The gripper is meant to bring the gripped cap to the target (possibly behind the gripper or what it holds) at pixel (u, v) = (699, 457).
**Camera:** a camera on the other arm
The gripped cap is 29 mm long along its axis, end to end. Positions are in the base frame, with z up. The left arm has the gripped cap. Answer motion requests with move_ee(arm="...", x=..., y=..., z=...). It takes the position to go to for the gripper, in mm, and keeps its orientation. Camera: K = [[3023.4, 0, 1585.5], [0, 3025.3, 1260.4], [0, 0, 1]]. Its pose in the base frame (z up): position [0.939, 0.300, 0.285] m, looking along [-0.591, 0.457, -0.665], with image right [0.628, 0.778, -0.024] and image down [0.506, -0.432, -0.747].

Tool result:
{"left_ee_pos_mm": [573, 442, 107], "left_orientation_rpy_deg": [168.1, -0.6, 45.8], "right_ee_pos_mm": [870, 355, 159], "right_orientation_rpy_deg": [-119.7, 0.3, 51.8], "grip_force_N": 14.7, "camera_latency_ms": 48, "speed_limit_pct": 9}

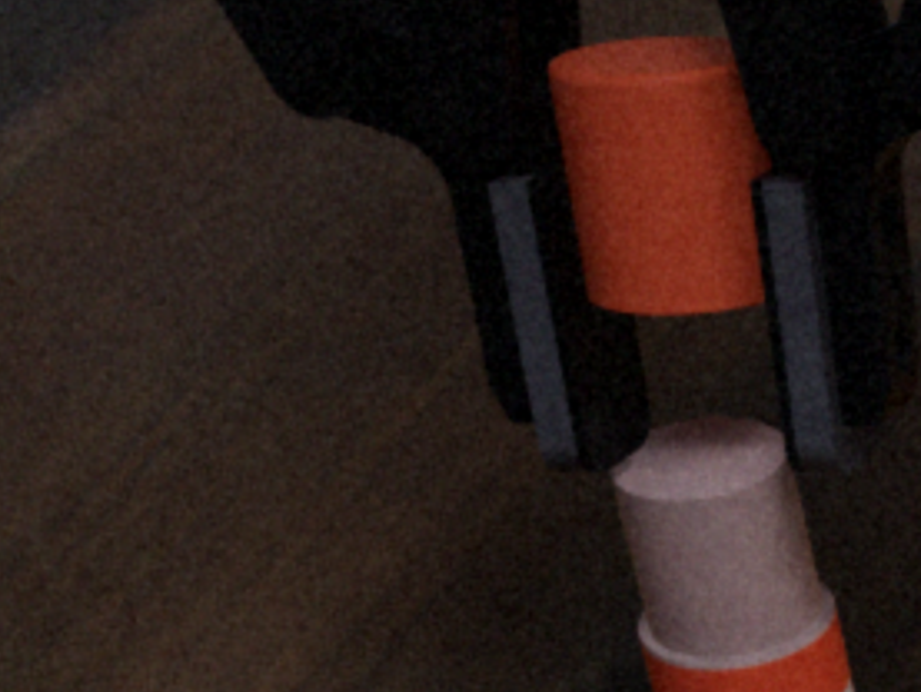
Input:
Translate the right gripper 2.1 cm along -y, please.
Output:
move_ee(arm="right", x=870, y=334, z=159)
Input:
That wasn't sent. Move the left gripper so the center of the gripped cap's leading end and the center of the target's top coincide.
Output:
move_ee(arm="left", x=572, y=438, z=84)
